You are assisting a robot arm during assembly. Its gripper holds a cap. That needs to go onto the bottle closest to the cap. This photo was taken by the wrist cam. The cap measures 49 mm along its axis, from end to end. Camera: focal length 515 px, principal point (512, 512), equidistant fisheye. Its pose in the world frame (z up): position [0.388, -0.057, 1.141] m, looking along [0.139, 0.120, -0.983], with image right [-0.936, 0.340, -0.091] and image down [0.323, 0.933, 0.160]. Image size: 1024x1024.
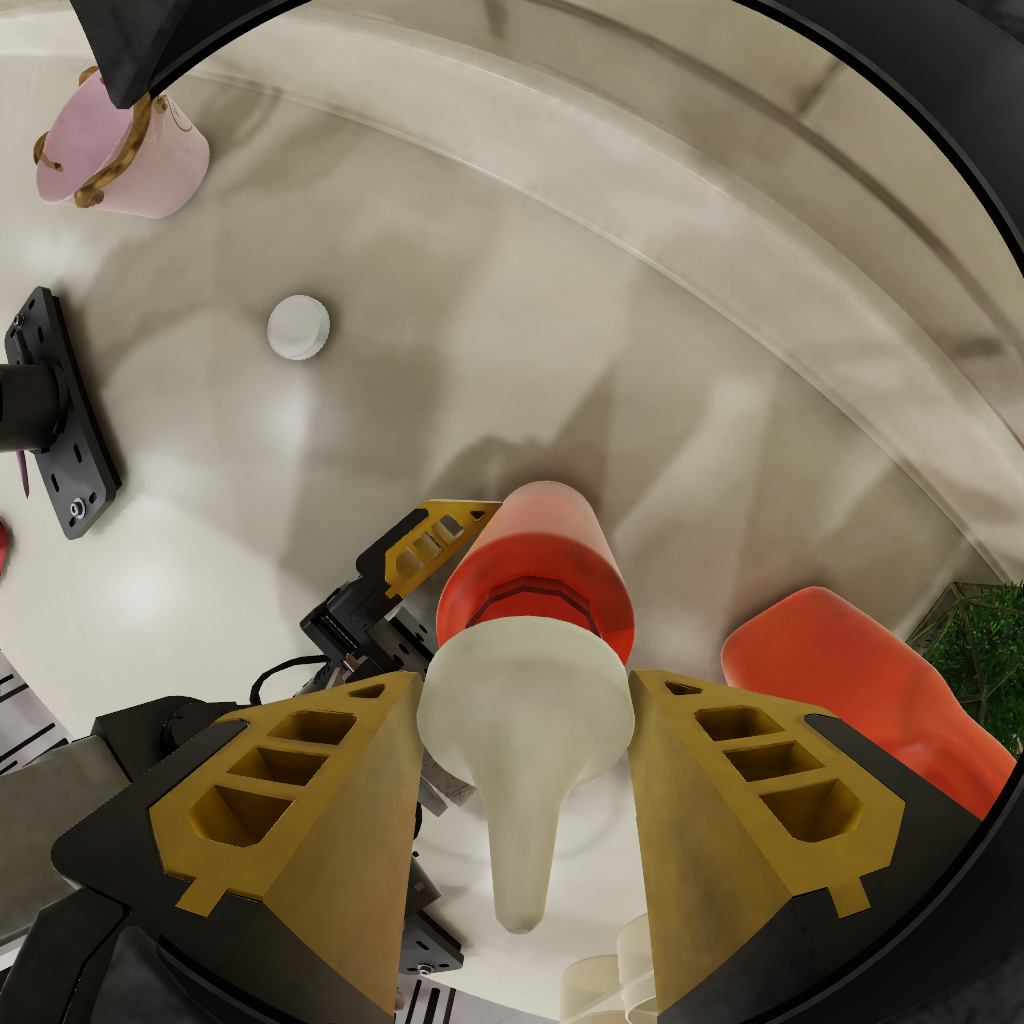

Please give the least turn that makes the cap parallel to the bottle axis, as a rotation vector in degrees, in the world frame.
[16, -3, 0]
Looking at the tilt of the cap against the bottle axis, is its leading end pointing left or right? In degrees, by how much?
left, 4°
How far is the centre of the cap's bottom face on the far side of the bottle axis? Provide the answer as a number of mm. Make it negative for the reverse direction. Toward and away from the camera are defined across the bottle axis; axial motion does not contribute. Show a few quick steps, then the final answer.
Leading end at (526, 692), bottle at (532, 652)
Gap along the axis ≈ 23.4 mm
Pushed straight on, it lands at (532, 645)
Its miss has a component of 7.2 px closer to the camera
Scale that way ≈ 3.72 px/mm
Offset = 7.2 / 3.72 = 1.9 mm
=> -1.9
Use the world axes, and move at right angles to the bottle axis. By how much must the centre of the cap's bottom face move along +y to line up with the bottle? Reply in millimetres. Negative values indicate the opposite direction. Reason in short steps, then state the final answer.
Move right ≈ 0.0 mm, along [-0.90, 0.44, 0.00]
Move farther from the camera ≈ 1.9 mm, along [0.44, 0.90, 0.00]
y: 0.0 × 0.44 + 1.9 × 0.9 = 1.7 mm
=> 1.7
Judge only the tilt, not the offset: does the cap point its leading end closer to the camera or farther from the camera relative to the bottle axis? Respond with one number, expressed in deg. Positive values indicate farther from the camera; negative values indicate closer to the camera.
-15
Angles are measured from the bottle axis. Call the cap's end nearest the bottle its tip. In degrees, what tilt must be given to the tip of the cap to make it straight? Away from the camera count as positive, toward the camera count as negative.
+15°
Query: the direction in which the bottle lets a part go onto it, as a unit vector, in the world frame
[0.00, 0.00, -1.00]
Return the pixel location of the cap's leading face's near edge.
(539, 612)
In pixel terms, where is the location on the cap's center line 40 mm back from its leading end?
(520, 874)
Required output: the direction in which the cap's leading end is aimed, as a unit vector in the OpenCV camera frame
[0.04, -0.42, 0.91]
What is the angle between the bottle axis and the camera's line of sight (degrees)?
25°
